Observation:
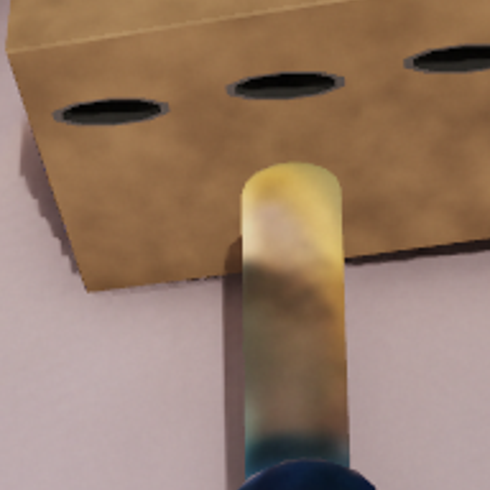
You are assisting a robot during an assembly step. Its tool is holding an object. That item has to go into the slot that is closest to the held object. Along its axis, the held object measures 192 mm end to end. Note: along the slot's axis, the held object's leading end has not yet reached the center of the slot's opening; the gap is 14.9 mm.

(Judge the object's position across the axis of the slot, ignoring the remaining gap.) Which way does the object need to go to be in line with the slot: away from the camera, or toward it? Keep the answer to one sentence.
It needs to go toward the camera.

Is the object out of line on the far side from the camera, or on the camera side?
On the far side from the camera, 0.9 mm.

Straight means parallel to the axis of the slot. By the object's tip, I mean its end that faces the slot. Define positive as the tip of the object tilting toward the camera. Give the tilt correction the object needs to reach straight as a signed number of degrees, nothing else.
-8.7

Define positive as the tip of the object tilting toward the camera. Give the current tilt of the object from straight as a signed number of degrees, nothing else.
8.7

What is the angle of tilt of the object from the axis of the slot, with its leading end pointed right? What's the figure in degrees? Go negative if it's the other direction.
0.8
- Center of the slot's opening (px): (285, 85)
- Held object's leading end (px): (290, 163)
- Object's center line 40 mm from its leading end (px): (297, 418)
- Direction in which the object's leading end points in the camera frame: [0.00, -0.87, 0.49]
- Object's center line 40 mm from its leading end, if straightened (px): (300, 387)
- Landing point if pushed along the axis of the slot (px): (286, 90)
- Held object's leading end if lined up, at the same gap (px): (288, 158)
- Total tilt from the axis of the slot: 8.7°
